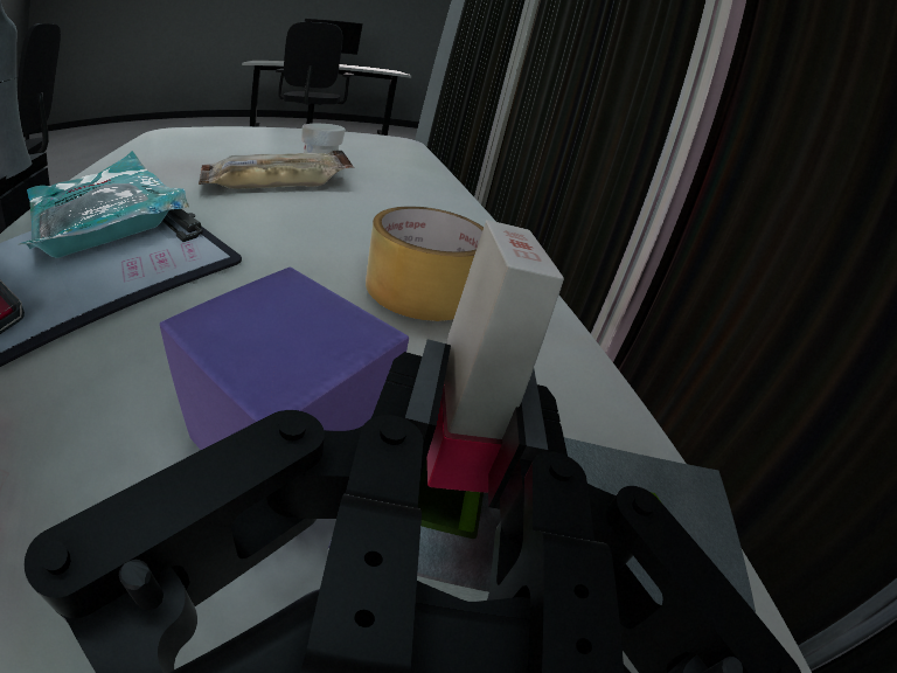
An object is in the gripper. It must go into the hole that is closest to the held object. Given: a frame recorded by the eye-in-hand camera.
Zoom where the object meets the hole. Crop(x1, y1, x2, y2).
crop(300, 220, 700, 620)
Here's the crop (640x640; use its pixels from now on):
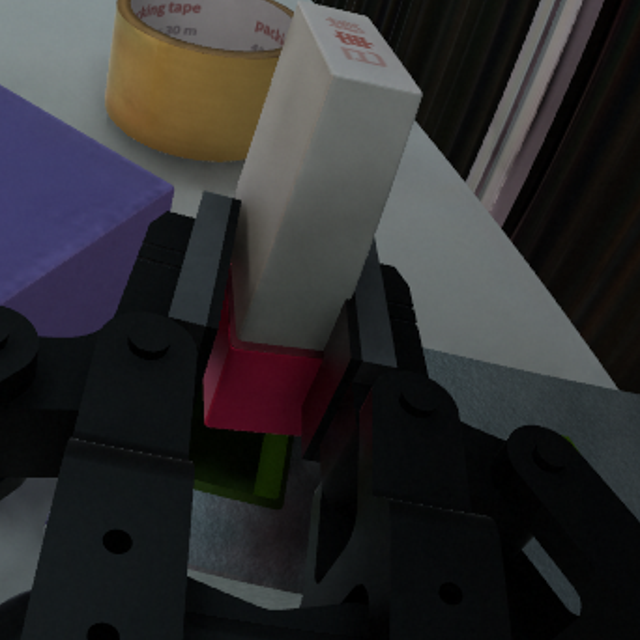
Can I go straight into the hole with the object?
Not yet. Tilt the object's top 5 deg toward the viewer, pivoting on its leading end. Roll it 12 deg clockwise, as seen from its top. Shift the object 1.8 mm to the right. Then push it straight in.
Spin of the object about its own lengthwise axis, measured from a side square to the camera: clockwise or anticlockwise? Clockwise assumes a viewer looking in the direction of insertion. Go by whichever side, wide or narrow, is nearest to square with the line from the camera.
Anticlockwise
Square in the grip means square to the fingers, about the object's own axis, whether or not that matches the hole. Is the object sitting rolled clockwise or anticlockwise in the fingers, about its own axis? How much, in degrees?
Anticlockwise, 8 deg
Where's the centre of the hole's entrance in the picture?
[241, 402]
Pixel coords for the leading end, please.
[247, 355]
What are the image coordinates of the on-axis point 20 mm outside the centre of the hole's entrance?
[263, 339]
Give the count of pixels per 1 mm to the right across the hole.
4.9
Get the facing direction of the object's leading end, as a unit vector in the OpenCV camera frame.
[-0.23, 0.83, 0.50]
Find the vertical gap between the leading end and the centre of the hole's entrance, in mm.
15.0 mm
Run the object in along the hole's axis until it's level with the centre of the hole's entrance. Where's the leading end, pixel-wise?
[232, 401]
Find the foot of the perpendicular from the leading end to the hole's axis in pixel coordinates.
[257, 356]
